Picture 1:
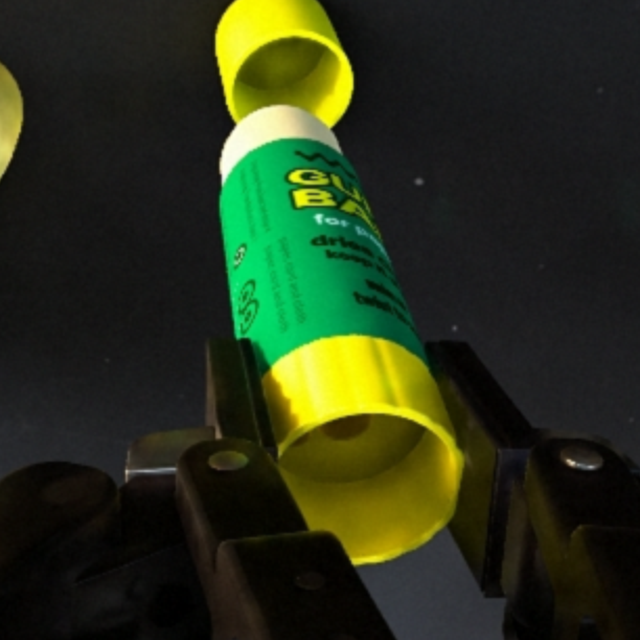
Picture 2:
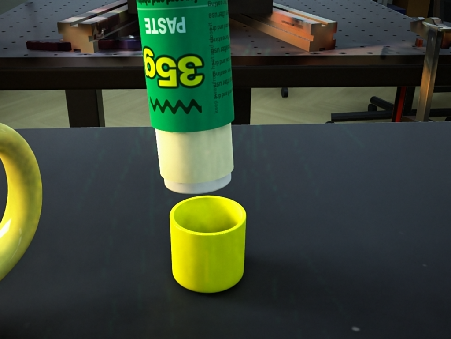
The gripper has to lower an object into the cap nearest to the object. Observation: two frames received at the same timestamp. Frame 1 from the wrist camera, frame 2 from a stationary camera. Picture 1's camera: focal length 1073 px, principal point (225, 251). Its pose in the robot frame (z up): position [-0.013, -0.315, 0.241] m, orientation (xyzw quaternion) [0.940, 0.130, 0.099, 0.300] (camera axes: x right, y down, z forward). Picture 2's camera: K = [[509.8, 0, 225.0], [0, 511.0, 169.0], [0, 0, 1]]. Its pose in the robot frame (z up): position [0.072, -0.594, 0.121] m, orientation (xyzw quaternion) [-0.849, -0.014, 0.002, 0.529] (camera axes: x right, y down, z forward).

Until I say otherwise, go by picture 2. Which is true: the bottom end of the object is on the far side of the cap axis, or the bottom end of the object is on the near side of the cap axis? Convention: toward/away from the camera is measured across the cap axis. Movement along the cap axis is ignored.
near side

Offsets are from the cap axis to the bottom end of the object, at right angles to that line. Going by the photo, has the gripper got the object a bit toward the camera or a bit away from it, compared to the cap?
A bit toward the camera, 7.4 mm.

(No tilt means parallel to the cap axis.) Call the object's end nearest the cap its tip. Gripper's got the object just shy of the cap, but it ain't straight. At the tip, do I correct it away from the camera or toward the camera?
Away

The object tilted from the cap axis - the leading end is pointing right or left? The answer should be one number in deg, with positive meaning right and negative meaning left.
4
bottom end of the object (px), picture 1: (278, 154)
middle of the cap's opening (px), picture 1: (289, 90)
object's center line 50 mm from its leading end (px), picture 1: (306, 267)
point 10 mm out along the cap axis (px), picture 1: (296, 110)
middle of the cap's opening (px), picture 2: (207, 214)
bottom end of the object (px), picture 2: (198, 181)
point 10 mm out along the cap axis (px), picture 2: (207, 192)
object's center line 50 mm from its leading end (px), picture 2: (186, 44)
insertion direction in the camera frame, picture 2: [-0.01, 0.90, 0.44]
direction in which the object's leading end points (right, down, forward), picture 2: [0.06, 0.93, 0.36]
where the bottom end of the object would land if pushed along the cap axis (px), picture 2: (198, 224)
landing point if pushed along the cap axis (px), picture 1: (267, 114)
